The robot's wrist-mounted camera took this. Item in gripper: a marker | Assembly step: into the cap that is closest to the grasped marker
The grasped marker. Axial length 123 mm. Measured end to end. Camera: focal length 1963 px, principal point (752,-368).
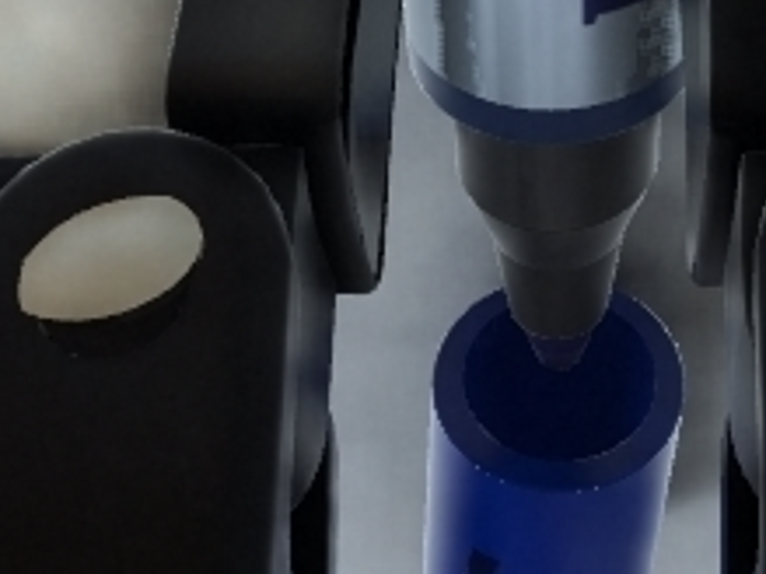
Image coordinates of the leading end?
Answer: (559,364)

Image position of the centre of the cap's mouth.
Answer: (560,375)

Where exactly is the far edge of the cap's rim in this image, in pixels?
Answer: (569,296)

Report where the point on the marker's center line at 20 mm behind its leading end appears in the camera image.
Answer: (557,163)

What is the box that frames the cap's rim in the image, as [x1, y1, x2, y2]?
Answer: [462, 296, 655, 461]

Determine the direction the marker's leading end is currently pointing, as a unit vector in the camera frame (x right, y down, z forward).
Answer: [-0.05, 0.85, 0.53]

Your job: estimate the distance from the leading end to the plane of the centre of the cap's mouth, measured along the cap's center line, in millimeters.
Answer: 1.0 mm

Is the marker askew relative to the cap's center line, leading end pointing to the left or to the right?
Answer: right
